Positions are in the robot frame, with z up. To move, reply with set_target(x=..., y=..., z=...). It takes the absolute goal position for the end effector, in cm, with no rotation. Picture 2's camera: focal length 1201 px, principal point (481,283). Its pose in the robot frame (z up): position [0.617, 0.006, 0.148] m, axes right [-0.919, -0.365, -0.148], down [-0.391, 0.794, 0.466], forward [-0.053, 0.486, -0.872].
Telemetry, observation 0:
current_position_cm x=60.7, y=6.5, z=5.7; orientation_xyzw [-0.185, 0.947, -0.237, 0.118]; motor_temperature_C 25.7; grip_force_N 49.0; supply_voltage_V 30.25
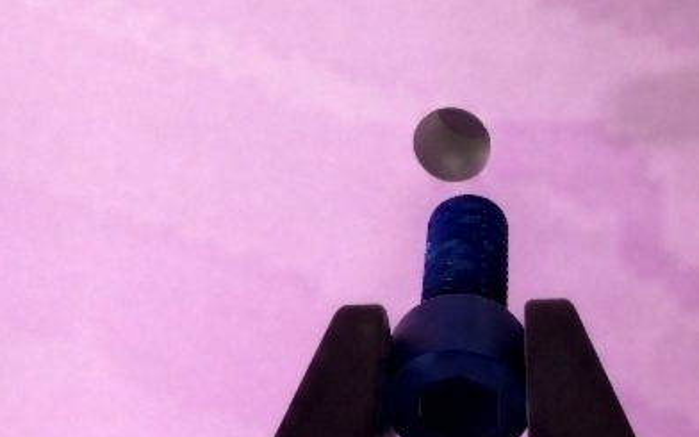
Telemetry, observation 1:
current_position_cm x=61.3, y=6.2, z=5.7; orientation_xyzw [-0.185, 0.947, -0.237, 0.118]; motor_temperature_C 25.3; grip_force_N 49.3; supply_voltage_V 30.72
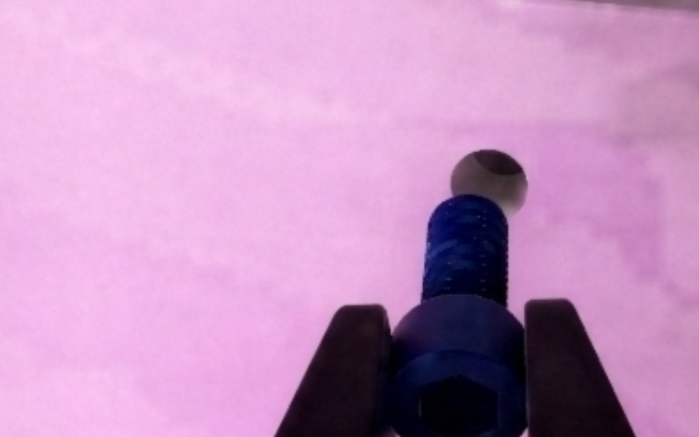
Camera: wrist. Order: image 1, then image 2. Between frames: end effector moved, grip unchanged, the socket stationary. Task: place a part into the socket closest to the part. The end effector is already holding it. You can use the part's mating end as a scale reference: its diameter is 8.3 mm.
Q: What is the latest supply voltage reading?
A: 30.72 V
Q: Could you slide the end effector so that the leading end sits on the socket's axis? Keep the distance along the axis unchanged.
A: set_target(x=61.2, y=6.5, z=5.7)
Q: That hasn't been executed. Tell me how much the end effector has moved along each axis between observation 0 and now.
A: x=0.6, y=-0.3, z=0.0
